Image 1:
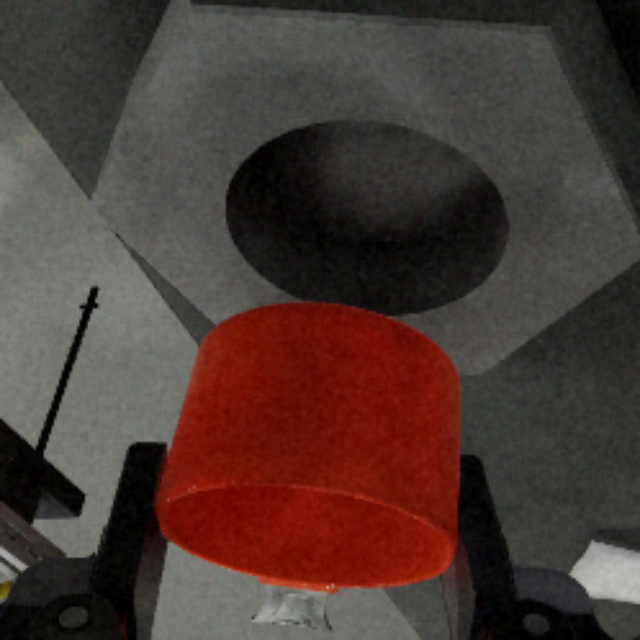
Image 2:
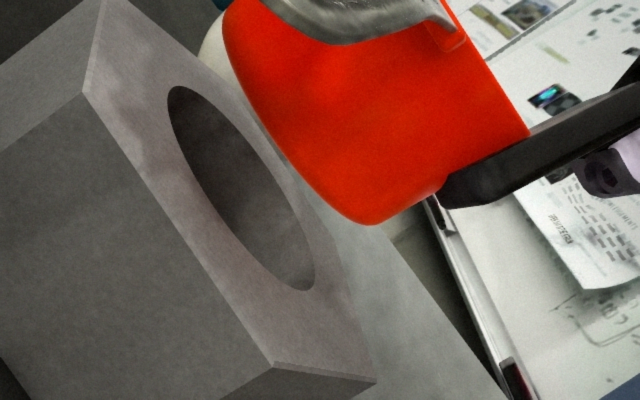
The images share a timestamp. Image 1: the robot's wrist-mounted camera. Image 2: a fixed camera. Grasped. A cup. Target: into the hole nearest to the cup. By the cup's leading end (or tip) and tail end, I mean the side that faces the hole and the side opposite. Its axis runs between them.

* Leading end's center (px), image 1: (329, 368)
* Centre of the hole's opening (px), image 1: (365, 230)
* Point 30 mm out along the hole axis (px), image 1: (349, 359)
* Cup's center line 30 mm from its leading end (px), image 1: (309, 514)
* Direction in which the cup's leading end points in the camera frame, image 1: [0.11, -0.87, 0.49]
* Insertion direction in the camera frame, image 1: [0.10, -0.82, 0.56]
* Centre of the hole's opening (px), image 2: (246, 186)
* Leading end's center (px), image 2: (299, 121)
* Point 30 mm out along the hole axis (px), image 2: (357, 111)
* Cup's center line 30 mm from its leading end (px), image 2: (428, 31)
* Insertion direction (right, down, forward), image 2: [-0.82, 0.54, 0.20]
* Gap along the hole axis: 21 mm
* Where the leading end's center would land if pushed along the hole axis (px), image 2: (214, 179)
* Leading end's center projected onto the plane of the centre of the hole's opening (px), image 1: (341, 284)
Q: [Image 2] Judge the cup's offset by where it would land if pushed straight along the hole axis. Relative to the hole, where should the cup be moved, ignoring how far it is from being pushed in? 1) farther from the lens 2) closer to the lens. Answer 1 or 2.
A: 1
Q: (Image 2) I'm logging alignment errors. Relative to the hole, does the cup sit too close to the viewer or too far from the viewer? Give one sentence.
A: It sits too close to the viewer.
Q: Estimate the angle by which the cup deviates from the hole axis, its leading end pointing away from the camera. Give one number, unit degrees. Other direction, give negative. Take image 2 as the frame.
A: +4
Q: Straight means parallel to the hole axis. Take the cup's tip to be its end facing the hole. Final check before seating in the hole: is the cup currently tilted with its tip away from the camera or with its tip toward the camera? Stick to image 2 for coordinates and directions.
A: It is tilted with its tip 4° away from the camera.
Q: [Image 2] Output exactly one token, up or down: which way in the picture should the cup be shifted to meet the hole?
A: down
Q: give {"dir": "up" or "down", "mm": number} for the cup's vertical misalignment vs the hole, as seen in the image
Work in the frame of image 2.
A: {"dir": "up", "mm": 5}
